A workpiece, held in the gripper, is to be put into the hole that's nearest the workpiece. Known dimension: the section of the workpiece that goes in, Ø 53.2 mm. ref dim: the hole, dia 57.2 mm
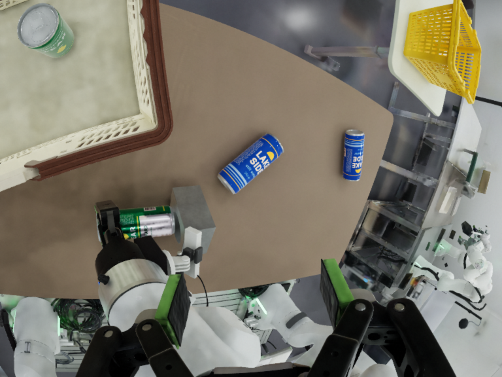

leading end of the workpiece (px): (172, 219)
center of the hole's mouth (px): (176, 227)
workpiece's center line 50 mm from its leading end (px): (145, 222)
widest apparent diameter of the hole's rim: 33 px
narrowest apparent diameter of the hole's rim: 7 px
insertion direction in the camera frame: [0.87, -0.09, 0.49]
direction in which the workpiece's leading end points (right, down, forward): [0.89, -0.06, 0.45]
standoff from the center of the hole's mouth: 3.6 mm
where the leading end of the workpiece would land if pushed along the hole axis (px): (174, 219)
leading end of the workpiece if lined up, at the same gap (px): (174, 227)
